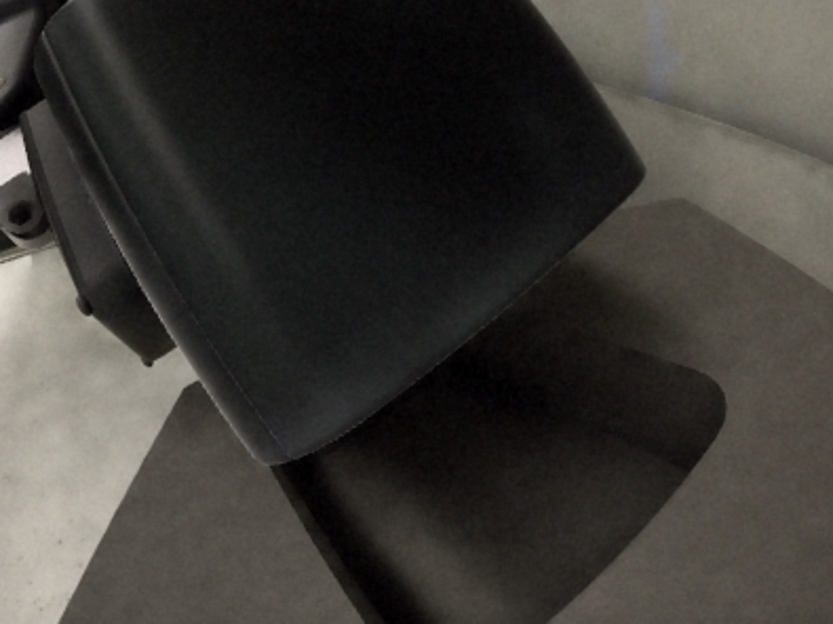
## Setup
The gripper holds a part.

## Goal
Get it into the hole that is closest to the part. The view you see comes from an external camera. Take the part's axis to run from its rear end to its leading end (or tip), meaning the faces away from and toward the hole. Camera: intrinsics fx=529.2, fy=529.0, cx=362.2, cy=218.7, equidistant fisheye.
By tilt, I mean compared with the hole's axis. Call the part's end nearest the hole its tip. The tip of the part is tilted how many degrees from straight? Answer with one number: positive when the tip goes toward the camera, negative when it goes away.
+19°
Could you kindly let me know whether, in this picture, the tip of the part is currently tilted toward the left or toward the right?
The tip is tilted toward the right.
